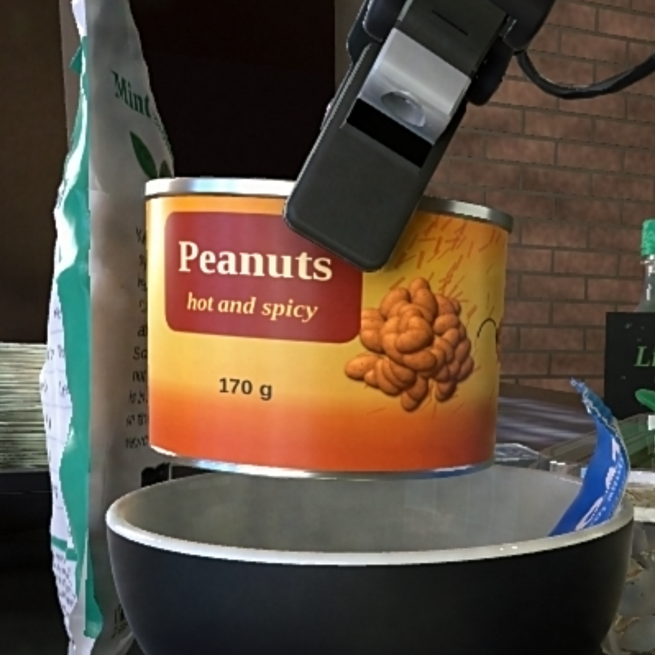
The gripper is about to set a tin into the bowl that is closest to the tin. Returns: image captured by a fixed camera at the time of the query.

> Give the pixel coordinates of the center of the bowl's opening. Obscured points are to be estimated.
[379, 496]

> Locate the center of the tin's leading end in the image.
[327, 452]

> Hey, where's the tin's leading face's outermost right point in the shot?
[493, 459]

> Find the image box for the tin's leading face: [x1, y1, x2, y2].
[148, 431, 494, 481]

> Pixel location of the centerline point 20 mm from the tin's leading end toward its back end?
[329, 372]

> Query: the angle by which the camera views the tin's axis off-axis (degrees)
82°

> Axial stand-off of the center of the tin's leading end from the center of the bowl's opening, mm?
6.7 mm

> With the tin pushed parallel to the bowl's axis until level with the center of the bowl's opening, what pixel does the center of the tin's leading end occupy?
[328, 479]

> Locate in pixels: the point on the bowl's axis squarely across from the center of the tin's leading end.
[379, 467]

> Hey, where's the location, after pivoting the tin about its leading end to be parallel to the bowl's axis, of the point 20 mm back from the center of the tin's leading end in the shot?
[325, 372]

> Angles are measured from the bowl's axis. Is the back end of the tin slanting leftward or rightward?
It slants rightward.

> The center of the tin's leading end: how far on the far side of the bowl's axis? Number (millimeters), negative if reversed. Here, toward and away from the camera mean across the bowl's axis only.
25.3

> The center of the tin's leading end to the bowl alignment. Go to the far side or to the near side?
Near side

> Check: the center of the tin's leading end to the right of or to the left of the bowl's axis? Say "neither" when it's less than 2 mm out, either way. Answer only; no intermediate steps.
Left
